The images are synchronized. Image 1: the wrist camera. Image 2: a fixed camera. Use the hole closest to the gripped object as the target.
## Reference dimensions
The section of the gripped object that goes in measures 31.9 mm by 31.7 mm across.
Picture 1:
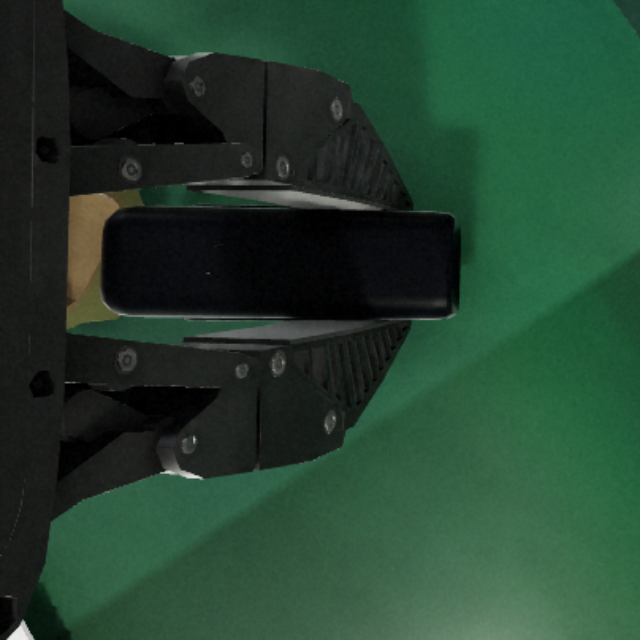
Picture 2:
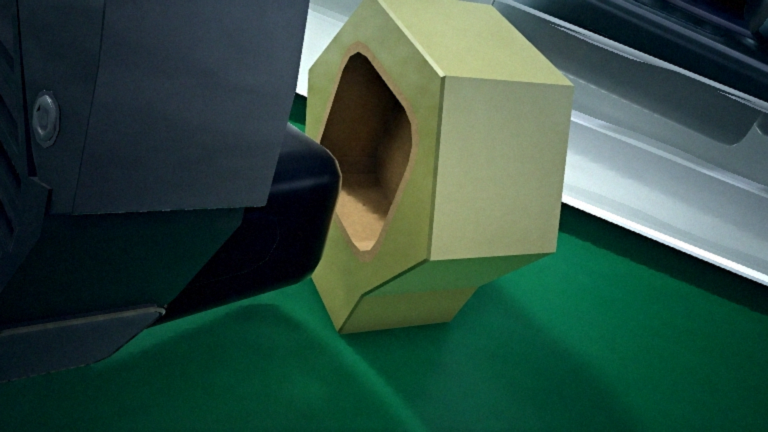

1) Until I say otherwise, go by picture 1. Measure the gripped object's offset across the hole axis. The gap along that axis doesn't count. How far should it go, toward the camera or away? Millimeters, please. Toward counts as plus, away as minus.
+9.5 mm
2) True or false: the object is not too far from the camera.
False
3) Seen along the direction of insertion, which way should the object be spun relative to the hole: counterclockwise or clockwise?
It should be spun clockwise.
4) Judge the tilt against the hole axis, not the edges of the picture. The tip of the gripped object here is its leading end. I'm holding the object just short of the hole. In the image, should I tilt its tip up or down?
Up
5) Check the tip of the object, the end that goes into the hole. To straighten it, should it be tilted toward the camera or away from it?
Toward the camera
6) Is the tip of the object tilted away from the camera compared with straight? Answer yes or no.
yes
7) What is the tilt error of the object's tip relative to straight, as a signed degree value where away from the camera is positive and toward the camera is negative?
+5°
